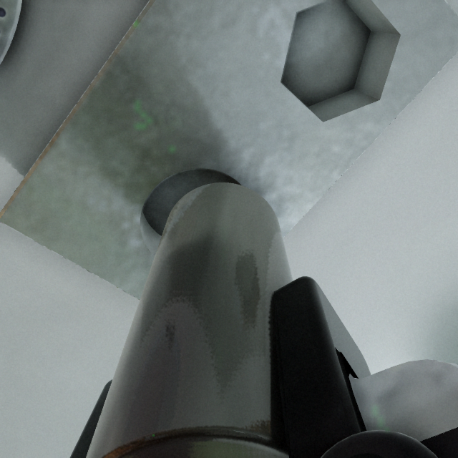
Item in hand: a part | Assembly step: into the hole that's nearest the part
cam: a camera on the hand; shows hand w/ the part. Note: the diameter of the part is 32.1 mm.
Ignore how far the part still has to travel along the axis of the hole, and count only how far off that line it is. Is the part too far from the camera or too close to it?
Too far from the camera, by 2.4 mm.
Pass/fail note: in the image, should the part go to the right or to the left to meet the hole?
To the left
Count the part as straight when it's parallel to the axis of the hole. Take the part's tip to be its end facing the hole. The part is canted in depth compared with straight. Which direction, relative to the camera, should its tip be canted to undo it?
Toward the camera
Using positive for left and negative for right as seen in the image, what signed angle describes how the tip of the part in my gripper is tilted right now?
-9°
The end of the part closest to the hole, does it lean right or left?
It leans right.
